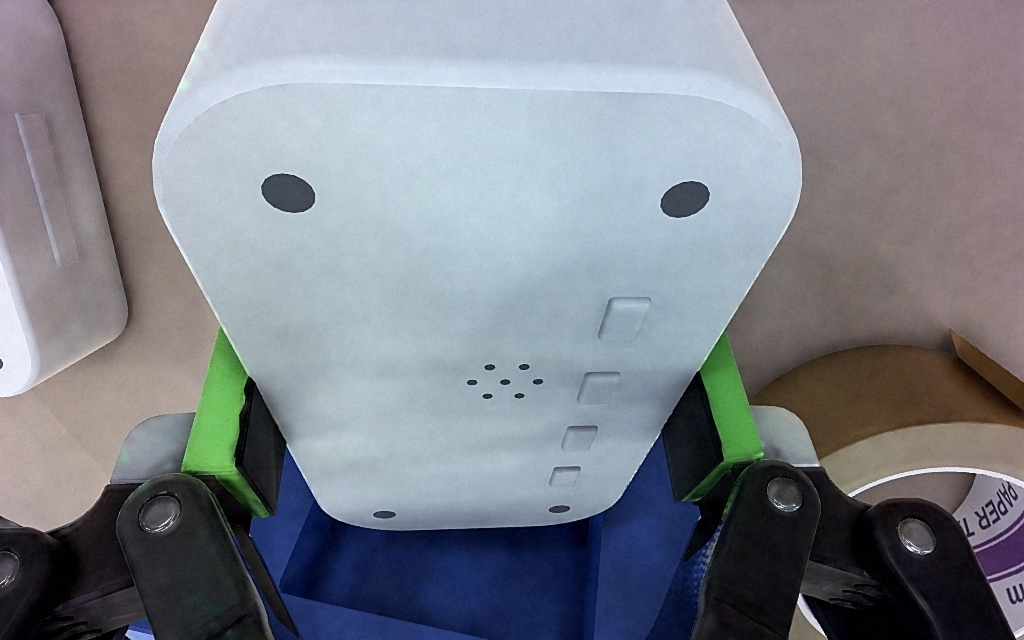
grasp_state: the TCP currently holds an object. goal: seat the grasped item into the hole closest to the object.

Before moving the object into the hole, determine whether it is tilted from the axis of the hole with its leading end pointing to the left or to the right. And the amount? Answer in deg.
1° right

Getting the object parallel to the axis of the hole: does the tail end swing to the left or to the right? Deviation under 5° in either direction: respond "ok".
ok

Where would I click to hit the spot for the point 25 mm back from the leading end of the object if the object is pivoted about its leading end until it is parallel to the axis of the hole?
[474, 405]

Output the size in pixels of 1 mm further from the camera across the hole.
3.5

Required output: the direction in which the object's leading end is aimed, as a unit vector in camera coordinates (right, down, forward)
[-0.07, 0.59, 0.81]

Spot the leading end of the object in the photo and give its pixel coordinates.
[470, 452]

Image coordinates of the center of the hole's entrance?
[455, 528]

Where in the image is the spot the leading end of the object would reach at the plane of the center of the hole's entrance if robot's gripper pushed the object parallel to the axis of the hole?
[469, 460]

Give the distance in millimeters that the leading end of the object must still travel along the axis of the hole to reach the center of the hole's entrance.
5 mm

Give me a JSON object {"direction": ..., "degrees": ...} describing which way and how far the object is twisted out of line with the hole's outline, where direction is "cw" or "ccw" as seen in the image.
{"direction": "ccw", "degrees": 14}

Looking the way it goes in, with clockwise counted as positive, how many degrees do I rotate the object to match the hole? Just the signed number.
+14

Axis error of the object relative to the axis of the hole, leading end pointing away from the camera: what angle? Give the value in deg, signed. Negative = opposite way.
6

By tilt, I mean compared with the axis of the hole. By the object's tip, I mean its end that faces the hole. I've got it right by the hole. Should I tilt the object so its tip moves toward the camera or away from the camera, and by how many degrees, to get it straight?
Tip toward the camera, 6°

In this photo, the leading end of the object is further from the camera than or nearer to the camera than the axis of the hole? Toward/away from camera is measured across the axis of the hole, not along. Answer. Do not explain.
further

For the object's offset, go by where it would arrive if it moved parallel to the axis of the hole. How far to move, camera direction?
21 mm toward the camera.
